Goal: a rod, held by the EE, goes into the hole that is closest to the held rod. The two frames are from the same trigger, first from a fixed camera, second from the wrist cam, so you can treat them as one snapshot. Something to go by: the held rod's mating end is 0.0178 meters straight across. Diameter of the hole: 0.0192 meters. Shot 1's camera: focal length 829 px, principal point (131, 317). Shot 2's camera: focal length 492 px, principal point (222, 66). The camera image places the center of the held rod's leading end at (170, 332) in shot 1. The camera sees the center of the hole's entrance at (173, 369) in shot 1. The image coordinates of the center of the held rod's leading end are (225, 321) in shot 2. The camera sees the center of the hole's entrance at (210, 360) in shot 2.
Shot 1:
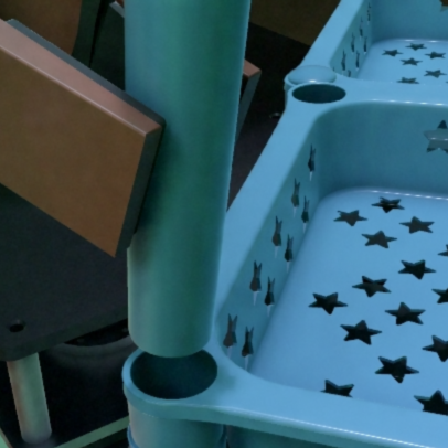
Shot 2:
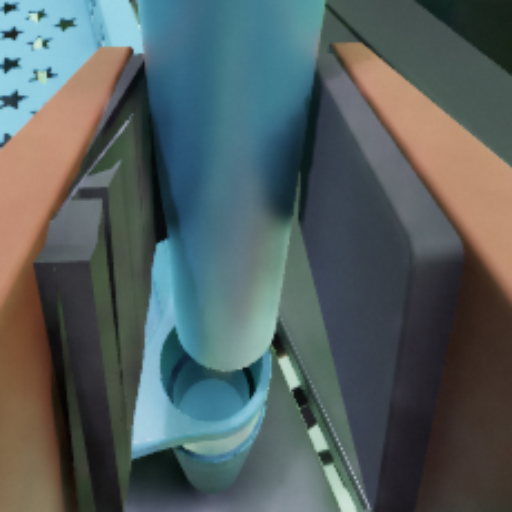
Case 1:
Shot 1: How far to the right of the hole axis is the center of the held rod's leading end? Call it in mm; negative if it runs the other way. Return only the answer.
-0.3
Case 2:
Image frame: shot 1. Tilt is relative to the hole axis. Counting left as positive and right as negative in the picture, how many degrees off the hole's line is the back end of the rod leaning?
-5°
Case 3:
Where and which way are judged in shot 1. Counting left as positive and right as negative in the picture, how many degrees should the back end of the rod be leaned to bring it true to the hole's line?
5°
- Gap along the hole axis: 12.8 mm
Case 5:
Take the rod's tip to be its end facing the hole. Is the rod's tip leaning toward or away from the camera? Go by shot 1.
It's leaning away from the camera.
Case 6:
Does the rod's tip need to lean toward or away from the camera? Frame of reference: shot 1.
It needs to lean toward the camera.
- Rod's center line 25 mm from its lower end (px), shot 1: (175, 234)
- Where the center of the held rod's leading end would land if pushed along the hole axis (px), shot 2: (224, 350)
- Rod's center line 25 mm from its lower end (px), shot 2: (227, 230)
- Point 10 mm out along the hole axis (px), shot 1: (171, 333)
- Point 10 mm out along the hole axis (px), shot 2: (210, 338)
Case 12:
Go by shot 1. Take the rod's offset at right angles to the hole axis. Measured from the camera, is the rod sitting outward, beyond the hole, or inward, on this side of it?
Inward
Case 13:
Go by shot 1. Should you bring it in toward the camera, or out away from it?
Out away from it
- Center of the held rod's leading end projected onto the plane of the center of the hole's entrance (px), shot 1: (172, 378)
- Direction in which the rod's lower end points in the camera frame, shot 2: [-0.01, 0.83, 0.56]
